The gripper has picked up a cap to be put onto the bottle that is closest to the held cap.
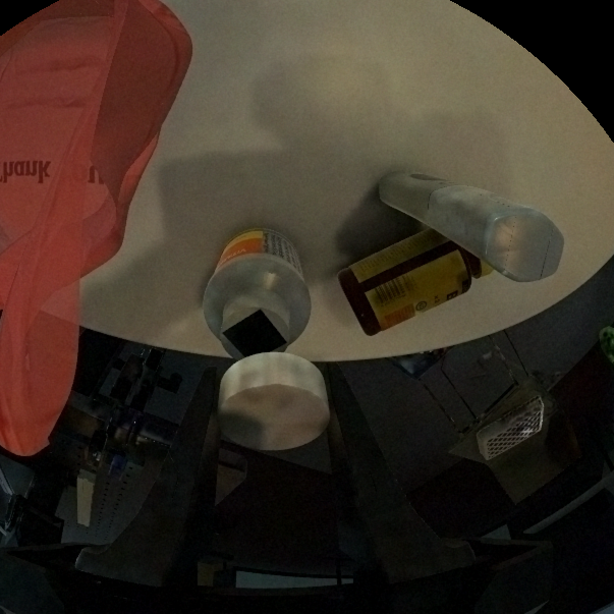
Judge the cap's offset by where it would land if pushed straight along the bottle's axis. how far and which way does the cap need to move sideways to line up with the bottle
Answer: 7.9 mm left
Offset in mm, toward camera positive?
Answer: -3.6 mm
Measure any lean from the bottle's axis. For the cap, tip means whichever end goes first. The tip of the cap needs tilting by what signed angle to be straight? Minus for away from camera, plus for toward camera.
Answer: -4.8°
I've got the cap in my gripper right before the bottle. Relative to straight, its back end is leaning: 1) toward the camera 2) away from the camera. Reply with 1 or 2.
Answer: 2
